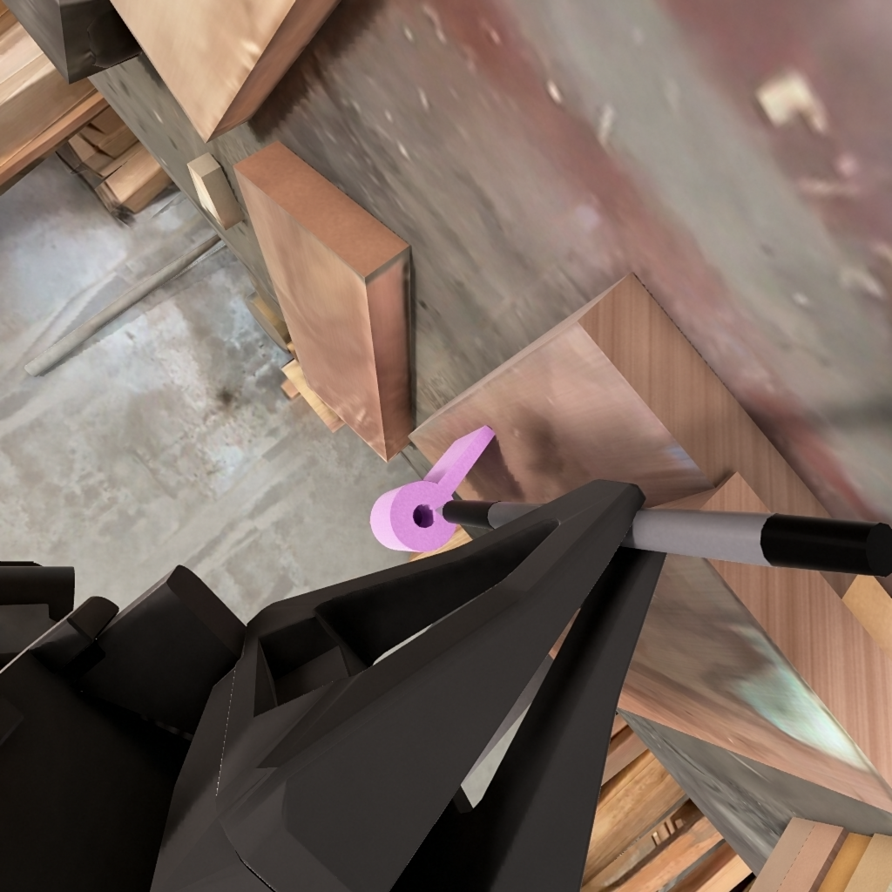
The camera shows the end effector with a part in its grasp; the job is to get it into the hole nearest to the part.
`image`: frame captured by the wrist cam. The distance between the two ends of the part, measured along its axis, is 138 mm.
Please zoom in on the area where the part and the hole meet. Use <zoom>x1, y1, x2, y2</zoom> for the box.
<zoom>390, 450, 500, 560</zoom>
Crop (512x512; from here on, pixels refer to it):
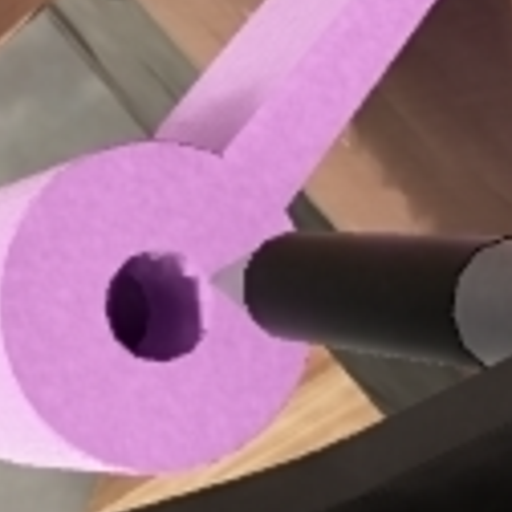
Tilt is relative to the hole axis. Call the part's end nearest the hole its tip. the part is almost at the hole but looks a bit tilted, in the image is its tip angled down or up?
its tip is angled up.
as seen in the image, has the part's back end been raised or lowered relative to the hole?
it's been lowered.
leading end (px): (215, 279)
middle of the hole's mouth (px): (159, 305)
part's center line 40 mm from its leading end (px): (471, 302)
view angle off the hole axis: 16°
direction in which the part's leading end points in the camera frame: [-0.39, 0.07, 0.92]
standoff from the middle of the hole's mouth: 19 mm
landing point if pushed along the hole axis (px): (146, 290)
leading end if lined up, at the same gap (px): (229, 295)
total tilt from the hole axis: 7°
